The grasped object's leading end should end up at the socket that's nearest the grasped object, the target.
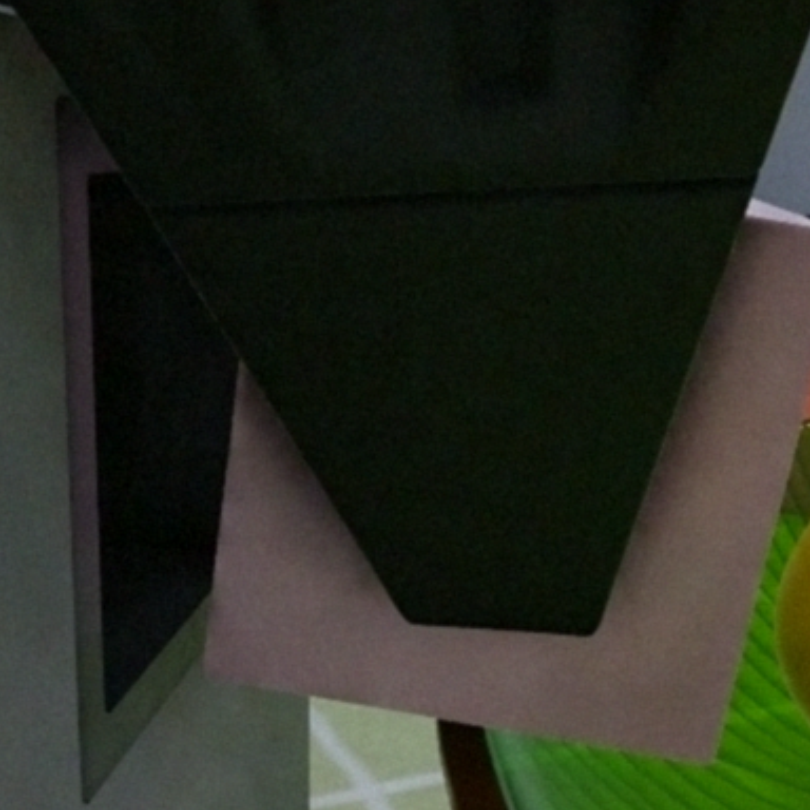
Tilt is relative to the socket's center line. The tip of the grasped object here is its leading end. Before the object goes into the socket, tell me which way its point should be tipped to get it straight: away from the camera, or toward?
Away
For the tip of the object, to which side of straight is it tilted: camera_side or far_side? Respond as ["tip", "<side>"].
["tip", "camera_side"]
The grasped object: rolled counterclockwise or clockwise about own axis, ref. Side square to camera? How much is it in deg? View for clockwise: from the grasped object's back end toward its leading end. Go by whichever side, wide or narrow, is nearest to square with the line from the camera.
counterclockwise, 13°
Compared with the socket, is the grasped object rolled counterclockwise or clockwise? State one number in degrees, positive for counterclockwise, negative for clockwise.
+3
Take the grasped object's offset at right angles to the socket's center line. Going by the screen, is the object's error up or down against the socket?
The error is up on the screen.
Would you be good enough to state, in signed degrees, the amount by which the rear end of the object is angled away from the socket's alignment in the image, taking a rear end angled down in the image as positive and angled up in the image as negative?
+6°
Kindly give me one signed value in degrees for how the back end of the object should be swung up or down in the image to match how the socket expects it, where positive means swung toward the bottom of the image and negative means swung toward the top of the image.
-6°
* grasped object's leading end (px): (257, 373)
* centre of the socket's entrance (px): (181, 408)
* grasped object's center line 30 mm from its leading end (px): (663, 434)
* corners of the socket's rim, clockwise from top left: (85, 168), (241, 171), (244, 562), (104, 716)
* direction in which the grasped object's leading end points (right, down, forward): [-0.98, -0.15, 0.10]
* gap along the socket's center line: 6.2 mm
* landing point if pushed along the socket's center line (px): (179, 370)
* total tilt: 11°
